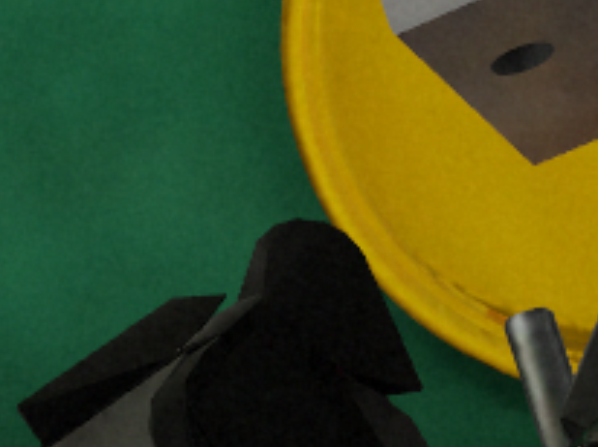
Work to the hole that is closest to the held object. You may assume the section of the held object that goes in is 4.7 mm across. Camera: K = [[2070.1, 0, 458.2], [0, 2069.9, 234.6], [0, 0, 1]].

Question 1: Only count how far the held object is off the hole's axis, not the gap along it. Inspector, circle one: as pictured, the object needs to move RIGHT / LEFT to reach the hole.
Right

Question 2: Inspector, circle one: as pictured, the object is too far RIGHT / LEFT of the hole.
Left

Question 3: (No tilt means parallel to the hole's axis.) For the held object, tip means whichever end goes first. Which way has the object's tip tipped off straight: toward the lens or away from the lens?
Toward the lens, by 7°.

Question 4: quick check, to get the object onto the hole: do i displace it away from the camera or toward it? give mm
toward the camera, 2.3 mm
